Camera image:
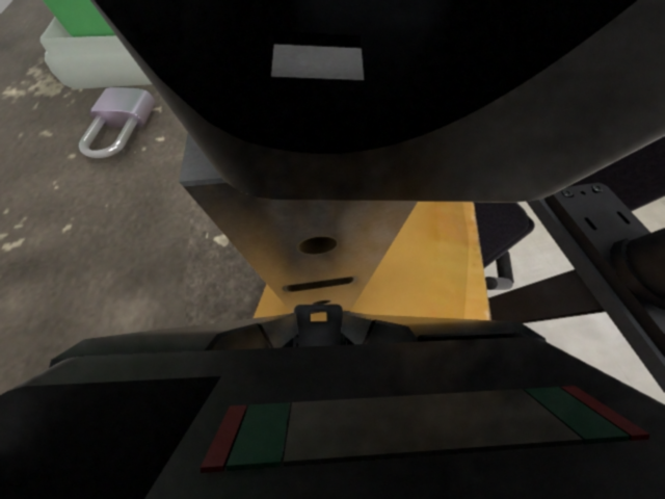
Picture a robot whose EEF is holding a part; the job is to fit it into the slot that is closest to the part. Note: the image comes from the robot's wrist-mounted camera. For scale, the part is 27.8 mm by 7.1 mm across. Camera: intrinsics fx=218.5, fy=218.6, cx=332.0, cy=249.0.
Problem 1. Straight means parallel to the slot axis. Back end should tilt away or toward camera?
toward

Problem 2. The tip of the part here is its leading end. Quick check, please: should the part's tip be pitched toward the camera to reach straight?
No

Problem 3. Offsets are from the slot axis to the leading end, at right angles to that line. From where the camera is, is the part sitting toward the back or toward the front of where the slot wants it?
back

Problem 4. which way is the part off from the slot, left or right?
left

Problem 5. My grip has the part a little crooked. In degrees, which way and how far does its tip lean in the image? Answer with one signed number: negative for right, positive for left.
-6°

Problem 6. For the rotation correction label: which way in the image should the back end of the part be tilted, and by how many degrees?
Right, 6°

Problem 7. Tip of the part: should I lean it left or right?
Left.
